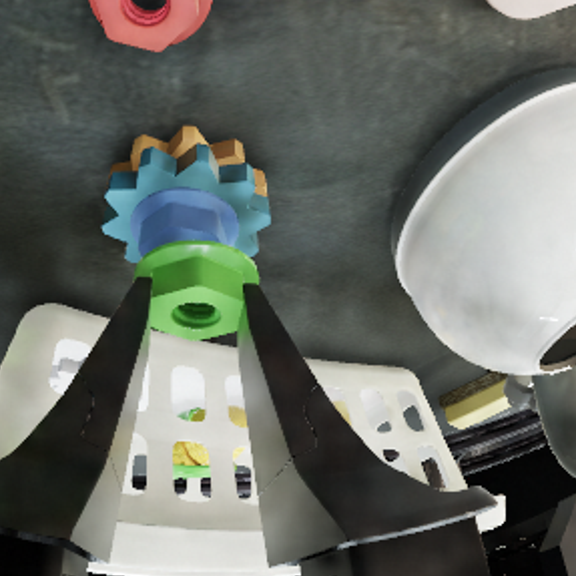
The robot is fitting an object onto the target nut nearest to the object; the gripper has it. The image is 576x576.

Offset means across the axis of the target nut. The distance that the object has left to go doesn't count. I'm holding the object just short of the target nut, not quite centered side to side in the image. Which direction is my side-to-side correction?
Leftward.
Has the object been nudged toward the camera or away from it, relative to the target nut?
Toward it
